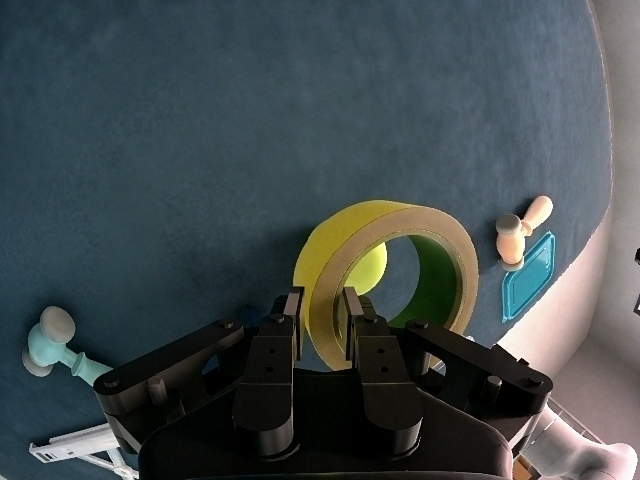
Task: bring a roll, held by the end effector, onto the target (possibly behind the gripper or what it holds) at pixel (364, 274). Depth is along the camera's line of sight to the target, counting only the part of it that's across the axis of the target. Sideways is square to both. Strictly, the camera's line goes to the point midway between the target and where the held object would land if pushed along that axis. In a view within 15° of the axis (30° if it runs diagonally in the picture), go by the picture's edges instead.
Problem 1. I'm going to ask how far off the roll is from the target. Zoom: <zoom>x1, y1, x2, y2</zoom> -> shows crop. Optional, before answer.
<zoom>230, 170, 440, 380</zoom>
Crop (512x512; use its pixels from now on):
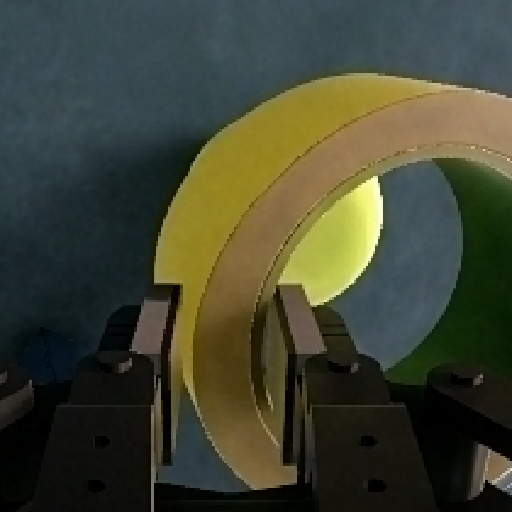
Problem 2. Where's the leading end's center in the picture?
[344, 262]
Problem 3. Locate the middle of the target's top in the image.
[326, 254]
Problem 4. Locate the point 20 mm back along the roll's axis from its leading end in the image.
[374, 286]
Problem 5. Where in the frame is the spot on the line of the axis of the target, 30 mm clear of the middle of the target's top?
[379, 304]
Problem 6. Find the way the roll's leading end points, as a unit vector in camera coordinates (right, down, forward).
[-0.23, -0.18, 0.96]
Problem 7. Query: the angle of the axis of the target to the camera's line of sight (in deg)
39
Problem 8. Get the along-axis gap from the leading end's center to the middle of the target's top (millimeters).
11.4
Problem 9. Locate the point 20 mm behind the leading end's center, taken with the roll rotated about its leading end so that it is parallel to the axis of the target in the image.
[381, 297]
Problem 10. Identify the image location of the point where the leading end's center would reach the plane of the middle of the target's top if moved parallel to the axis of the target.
[325, 244]
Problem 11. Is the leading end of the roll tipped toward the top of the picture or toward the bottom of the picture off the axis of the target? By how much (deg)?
2° down
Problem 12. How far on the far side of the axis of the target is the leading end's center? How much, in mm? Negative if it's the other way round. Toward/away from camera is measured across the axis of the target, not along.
-2.8
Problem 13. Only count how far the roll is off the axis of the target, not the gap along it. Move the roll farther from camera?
Yes
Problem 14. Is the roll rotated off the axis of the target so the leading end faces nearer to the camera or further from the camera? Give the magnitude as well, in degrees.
12° further
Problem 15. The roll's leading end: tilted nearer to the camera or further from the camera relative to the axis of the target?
further
